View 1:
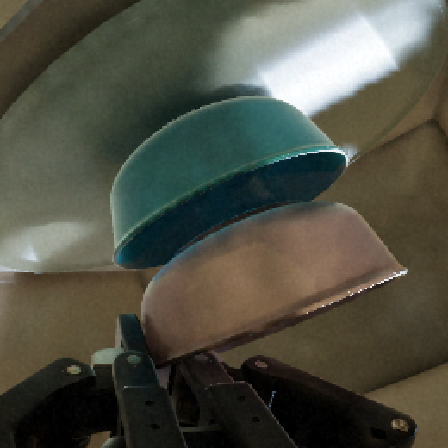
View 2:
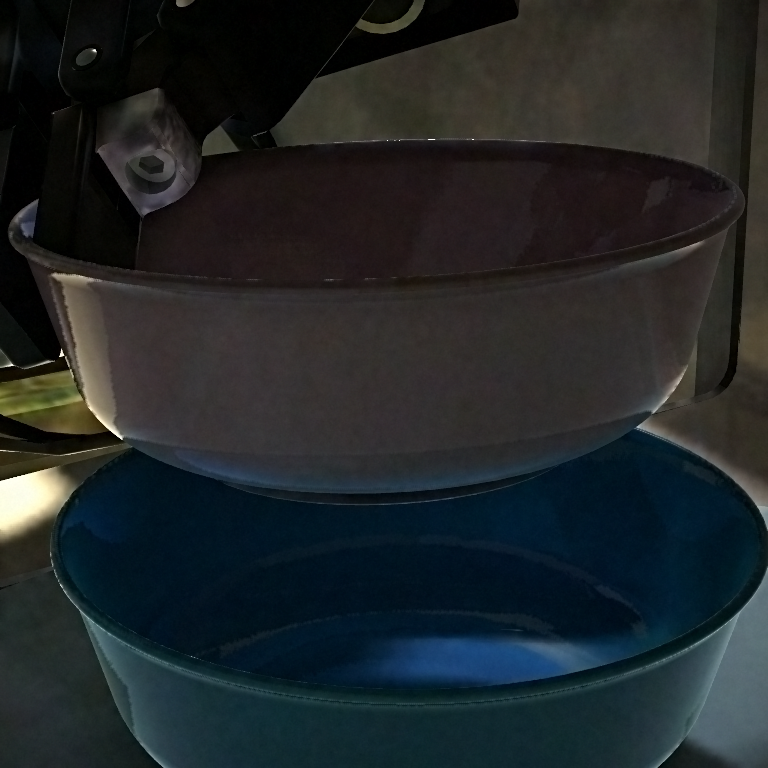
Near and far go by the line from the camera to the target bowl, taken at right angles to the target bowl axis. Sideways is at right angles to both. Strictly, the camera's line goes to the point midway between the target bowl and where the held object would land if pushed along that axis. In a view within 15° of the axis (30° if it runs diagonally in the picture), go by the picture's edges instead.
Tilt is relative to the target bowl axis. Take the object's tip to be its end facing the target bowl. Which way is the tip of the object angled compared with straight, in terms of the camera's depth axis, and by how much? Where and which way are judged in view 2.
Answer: Toward the camera, 4°
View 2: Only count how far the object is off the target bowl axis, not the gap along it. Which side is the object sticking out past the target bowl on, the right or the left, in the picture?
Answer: left
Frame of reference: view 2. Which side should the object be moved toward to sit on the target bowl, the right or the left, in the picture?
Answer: right
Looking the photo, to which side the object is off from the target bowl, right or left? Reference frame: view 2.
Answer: Left
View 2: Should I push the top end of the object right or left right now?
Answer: Right
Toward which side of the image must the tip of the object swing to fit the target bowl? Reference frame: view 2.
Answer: Left
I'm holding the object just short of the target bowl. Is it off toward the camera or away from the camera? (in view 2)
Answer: It's off away from the camera.
